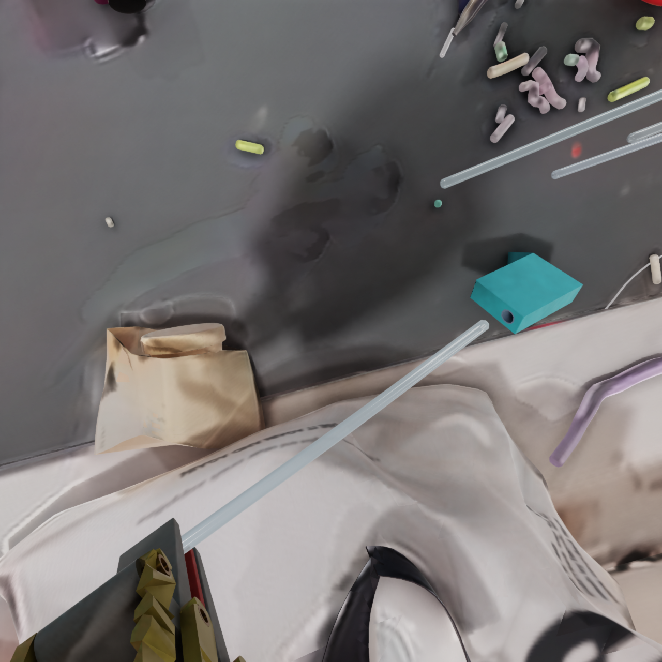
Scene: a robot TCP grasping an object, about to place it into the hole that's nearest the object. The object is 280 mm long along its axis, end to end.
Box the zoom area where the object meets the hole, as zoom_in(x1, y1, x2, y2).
zoom_in(420, 270, 530, 380)
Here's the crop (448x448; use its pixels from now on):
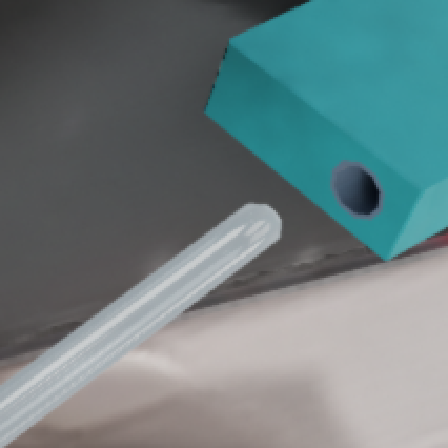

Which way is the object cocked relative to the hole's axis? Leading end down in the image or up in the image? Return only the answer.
Up

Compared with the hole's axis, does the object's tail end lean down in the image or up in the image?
Down

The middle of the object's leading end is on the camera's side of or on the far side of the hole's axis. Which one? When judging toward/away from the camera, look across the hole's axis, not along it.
Camera's side

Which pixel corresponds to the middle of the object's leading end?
(270, 216)

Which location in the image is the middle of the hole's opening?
(356, 190)

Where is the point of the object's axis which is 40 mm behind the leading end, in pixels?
(78, 359)

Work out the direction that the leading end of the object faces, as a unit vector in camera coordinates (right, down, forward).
[0.80, -0.50, 0.34]

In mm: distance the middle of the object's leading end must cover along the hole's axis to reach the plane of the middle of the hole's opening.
16.9 mm

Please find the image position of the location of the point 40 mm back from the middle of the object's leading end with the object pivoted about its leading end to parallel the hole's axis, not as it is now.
(58, 328)

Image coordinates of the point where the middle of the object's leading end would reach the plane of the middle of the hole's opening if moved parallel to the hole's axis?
(353, 172)

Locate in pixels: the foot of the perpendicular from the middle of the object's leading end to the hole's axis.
(274, 234)
